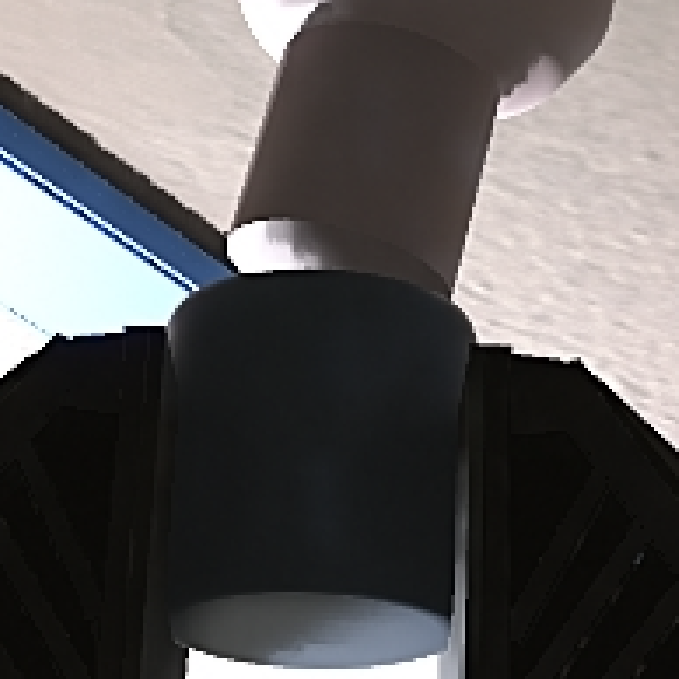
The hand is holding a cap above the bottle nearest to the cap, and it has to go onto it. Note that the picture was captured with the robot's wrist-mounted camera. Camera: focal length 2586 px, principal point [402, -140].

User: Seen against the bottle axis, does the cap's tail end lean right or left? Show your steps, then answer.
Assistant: Leading end at [322, 321]
10 mm back along its center line: [313, 523]
If it were straight, that would be at [270, 517]
The difference has a component of 42.7 px right
At about 21.44 px/mm, that's 42.7 / 21.44 = 2.0 mm
Its tail end leans asin(2.0 / 10) = 12° that way, so its leading end points left
=> right

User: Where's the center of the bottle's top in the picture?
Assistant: [338, 273]

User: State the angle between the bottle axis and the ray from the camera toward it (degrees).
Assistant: 68°

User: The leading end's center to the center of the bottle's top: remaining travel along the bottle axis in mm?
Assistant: 2.8 mm

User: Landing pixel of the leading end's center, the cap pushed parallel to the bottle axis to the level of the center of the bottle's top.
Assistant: [336, 268]
